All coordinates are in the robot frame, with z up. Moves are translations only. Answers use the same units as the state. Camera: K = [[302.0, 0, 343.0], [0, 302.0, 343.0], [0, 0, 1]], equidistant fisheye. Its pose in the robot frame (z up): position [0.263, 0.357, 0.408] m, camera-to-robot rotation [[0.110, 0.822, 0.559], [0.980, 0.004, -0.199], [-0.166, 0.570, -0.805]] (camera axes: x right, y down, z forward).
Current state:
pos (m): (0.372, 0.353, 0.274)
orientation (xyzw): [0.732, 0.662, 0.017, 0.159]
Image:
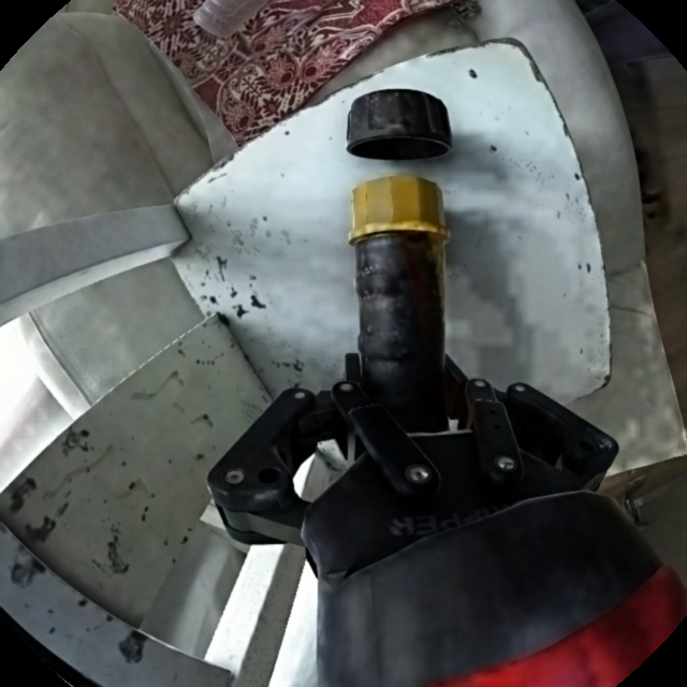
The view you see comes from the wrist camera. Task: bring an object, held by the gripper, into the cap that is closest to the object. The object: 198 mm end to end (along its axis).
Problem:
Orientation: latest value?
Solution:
[0.732, 0.662, 0.017, 0.159]
